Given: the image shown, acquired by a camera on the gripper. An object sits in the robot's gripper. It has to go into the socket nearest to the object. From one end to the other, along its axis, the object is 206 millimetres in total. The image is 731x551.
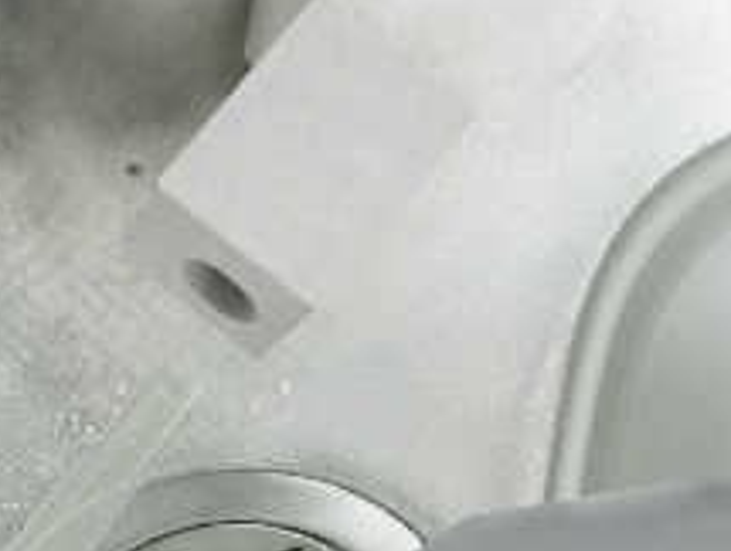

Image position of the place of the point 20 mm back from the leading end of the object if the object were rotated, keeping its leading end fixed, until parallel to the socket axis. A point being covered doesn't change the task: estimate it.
(103, 477)
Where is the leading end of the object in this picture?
(179, 385)
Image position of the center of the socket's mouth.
(218, 291)
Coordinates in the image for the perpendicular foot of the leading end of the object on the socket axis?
(155, 366)
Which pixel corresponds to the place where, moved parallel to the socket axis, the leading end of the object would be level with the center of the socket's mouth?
(242, 309)
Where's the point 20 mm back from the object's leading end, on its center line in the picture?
(112, 469)
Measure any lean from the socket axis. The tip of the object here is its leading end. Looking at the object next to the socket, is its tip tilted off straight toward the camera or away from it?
Its tip is tilted off away from the camera.
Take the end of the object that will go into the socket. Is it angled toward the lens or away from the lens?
Away from the lens
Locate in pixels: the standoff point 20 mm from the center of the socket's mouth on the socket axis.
(143, 380)
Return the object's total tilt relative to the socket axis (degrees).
16°
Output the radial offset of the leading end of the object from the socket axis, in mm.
5.0 mm
